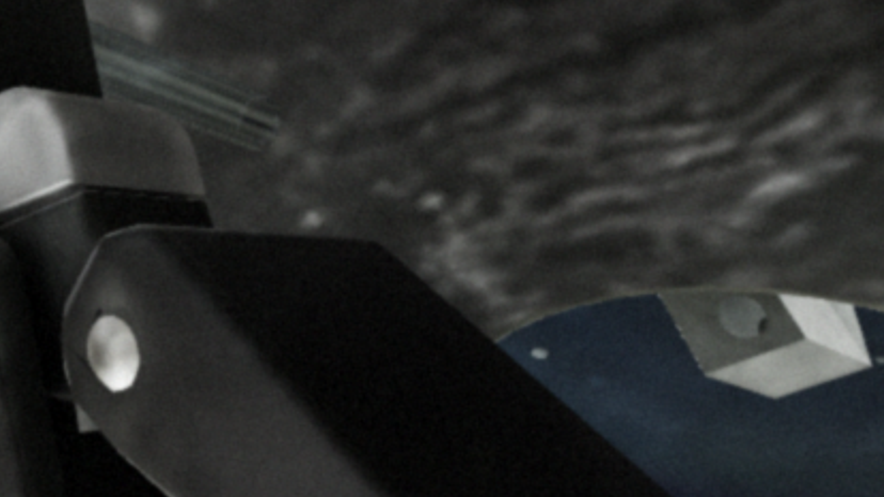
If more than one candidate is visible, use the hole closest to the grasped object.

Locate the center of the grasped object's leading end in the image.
(259, 122)
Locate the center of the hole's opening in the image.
(742, 316)
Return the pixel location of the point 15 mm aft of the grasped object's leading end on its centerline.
(174, 88)
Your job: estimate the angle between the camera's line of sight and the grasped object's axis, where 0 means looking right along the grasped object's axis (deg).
45.0
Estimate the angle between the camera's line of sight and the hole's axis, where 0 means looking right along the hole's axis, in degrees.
18.2
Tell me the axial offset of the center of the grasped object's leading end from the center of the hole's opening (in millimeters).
166.0
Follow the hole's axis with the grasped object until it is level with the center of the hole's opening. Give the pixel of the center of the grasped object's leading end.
(739, 319)
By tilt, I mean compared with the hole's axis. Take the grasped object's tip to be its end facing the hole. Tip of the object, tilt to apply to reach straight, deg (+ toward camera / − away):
-6.6°
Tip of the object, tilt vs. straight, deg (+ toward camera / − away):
6.6°
